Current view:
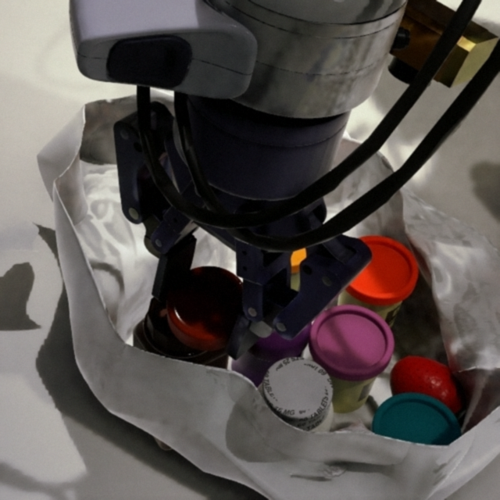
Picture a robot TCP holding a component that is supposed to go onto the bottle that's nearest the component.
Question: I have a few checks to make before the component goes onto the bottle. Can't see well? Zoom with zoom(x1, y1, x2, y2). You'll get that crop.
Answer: zoom(120, 190, 340, 410)
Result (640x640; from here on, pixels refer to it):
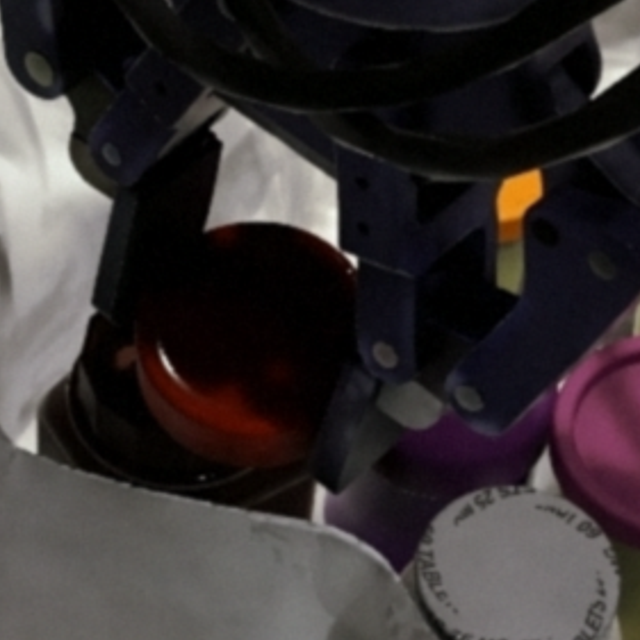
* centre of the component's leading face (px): (257, 358)
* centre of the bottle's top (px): (182, 353)
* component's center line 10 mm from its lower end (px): (256, 333)
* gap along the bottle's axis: 7.1 mm
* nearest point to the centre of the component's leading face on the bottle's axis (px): (183, 331)
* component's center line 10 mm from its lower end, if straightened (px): (260, 326)
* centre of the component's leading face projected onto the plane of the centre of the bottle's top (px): (255, 381)
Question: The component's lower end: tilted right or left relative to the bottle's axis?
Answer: right
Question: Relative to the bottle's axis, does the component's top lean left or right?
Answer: left
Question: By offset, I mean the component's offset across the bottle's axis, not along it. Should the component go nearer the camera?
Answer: No
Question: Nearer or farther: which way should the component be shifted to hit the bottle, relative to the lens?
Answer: Farther
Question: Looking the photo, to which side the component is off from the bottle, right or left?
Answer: Right
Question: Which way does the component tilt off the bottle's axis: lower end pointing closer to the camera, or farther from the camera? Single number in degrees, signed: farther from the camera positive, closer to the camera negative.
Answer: 9.5
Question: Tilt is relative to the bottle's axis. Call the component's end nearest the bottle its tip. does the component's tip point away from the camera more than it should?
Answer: yes
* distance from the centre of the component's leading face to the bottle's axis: 14.7 mm
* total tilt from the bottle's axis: 10.3°
